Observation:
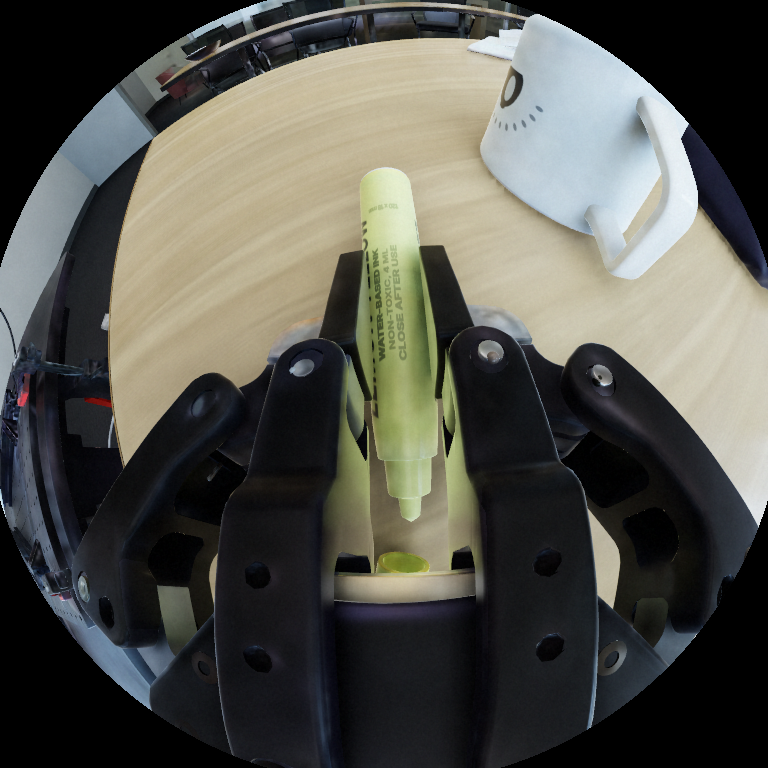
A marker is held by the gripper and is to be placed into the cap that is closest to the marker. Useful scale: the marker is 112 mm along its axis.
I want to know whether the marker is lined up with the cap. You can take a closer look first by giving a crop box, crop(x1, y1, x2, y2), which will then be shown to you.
crop(240, 420, 490, 670)
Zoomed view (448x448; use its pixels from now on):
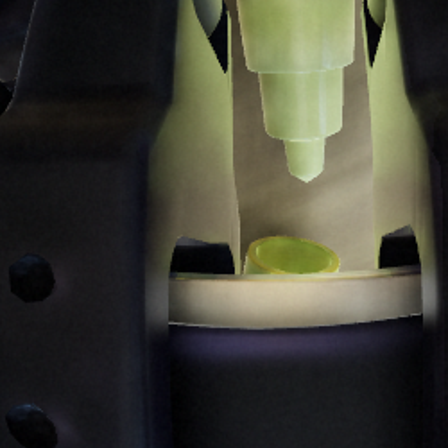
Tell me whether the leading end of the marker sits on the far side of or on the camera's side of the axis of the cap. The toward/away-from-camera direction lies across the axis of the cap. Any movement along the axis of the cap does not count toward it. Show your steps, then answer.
Leading end at (306, 182), cap at (294, 255)
Gap along the axis ≈ 15.0 mm
Pushed straight in, it lands at (291, 263)
Its miss has a component of 8.6 px towards the camera
Scale that way ≈ 2.64 px/mm
Offset = 8.6 / 2.64 = 3.3 mm
So: camera's side
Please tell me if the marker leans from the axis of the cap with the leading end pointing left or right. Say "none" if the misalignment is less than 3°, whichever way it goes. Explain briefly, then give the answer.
Leading end at (306, 182)
20 mm back along its center line: (299, 58)
If it were straight, that would be at (326, 58)
The difference has a component of 26.5 px left
At about 6.62 px/mm, that's 26.5 / 6.62 = 4.0 mm
Its rear end leans asin(4.0 / 20) = 12° that way, so its leading end points right
So: right
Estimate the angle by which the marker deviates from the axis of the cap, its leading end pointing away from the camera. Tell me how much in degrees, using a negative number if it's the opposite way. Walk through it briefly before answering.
If it were straight, the marker would be seen about 71° from end-on
It's seen about 67° from end-on
Its rear end leans 71 - 67 = 4° towards the camera, so its leading end points away from the camera
So: +4
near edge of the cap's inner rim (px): (290, 272)
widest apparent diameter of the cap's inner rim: 76 px
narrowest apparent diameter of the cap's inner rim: 33 px
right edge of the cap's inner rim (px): (331, 260)
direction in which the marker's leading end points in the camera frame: [0.07, 0.99, -0.11]
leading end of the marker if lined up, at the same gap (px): (308, 176)
